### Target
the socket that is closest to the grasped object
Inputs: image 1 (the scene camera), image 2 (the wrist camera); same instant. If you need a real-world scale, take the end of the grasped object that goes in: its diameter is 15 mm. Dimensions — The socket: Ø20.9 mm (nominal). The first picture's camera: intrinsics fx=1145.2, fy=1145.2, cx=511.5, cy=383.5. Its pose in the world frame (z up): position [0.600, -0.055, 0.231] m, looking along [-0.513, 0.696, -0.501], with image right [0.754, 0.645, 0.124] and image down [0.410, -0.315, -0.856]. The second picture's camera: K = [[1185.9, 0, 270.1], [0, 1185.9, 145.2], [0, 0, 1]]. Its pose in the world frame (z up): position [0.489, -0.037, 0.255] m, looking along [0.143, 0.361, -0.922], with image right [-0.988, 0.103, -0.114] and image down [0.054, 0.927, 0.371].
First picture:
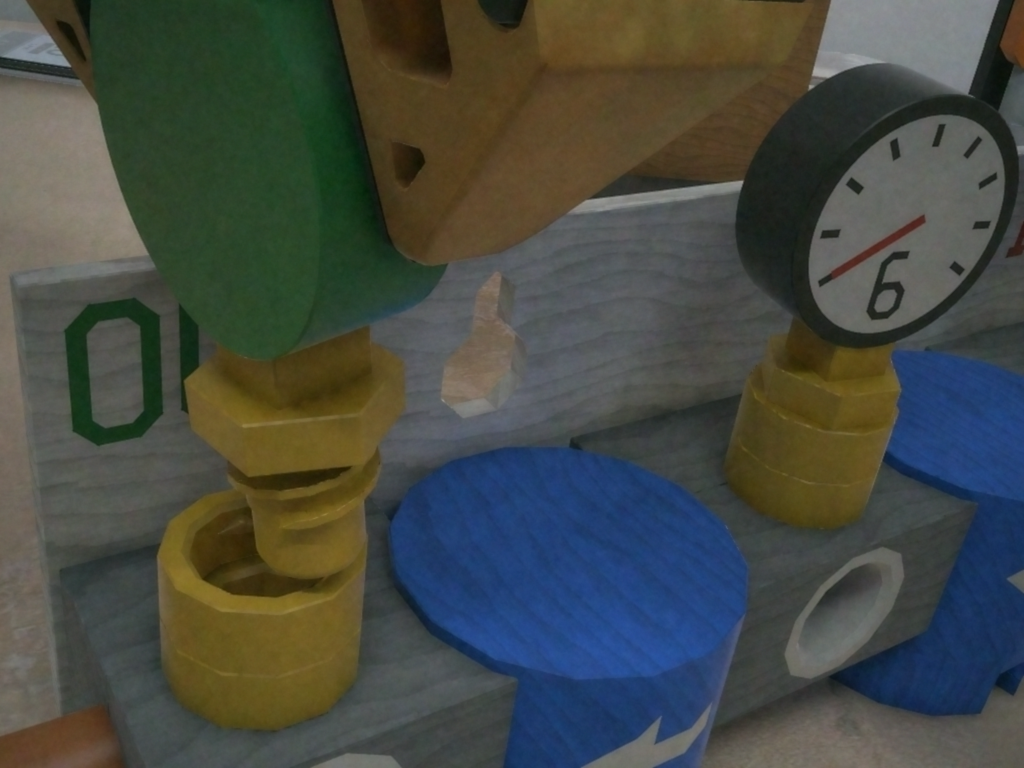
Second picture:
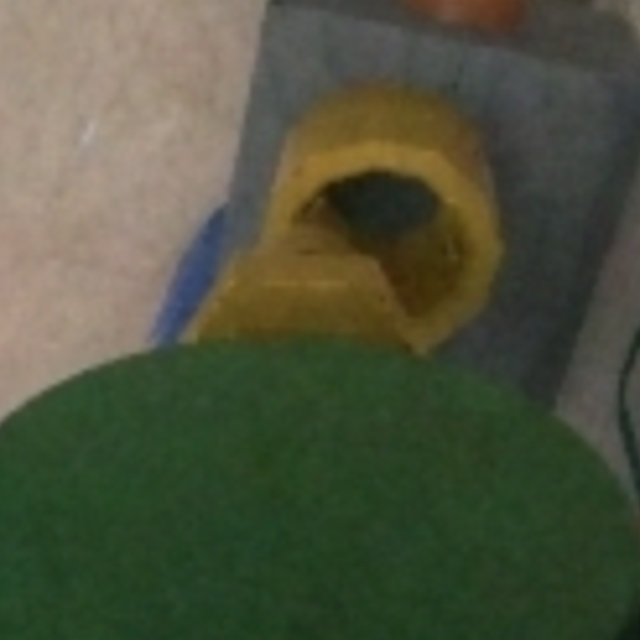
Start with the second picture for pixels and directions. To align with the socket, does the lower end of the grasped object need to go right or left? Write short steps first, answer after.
Leading end at [305, 277], socket at [378, 252]
Gap along the axis ≈ 3.9 mm
Pushed straight in, it lands at [308, 262]
Its miss has a component of 68.4 px left
Scale that way ≈ 8.1 px/mm
Offset = 68.4 / 8.1 = 8.4 mm
Answer: Right

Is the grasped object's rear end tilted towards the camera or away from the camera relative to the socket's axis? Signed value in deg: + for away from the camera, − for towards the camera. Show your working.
Leading end at [305, 277]
50 mm back along its center line: [293, 523]
If it were straight, that would be at [253, 564]
The difference has a component of 43.8 px towards the camera
At about 9.73 px/mm, that's 43.8 / 9.73 = 4.5 mm
Its rear end leans asin(4.5 / 50) = 5° that way, so its leading end points away from the camera
Answer: -5

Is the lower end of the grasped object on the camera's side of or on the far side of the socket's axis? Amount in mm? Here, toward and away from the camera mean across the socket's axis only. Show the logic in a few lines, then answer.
The second picture: leading end at [305, 277], socket at [378, 252]
The first picture: leading end at [312, 548], socket at [265, 543]
Let g be the gap along the axis, d the offset away from the second picture's camera, and s the offset to the right in the second picture
s ≈ -8.4 mm
In the second picture it looks 3.6 mm out along the axis: 0.45 g + 0.89 d + 0.06 s = 3.6
In the first picture it looks -0.8 mm out along the axis: 0.78 g + 0.3 d + 0.55 s = -0.8
Solving: g = 3.9 mm, d = 2.7 mm
Answer: 2.7 mm to the far side

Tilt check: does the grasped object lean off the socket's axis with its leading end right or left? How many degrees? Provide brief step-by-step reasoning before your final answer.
Leading end at [305, 277]
50 mm back along its center line: [293, 523]
If it were straight, that would be at [253, 564]
The difference has a component of 34.7 px right
At about 12.22 px/mm, that's 34.7 / 12.22 = 2.8 mm
Its rear end leans asin(2.8 / 50) = 3° that way, so its leading end points left
Answer: 3° left
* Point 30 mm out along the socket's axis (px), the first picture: [269, 364]
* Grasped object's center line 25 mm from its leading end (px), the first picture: [298, 396]
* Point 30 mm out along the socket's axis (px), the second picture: [369, 389]
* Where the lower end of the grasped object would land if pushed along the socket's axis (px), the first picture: [311, 570]

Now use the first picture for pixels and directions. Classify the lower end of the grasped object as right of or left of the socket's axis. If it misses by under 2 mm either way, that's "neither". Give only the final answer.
Right
